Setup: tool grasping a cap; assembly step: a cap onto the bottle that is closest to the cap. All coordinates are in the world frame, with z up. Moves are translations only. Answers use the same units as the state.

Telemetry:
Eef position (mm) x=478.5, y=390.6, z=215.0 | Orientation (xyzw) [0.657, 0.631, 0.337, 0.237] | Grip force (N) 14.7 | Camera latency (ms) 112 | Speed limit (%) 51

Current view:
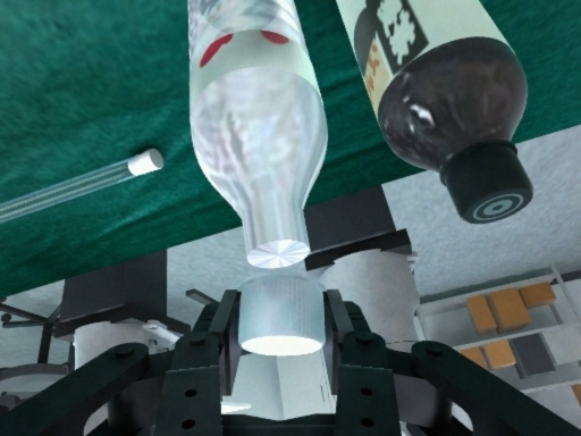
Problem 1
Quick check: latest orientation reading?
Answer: [0.657, 0.631, 0.337, 0.237]
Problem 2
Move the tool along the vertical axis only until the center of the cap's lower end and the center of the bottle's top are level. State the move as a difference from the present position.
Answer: x=0.0, y=0.0, z=-14.9
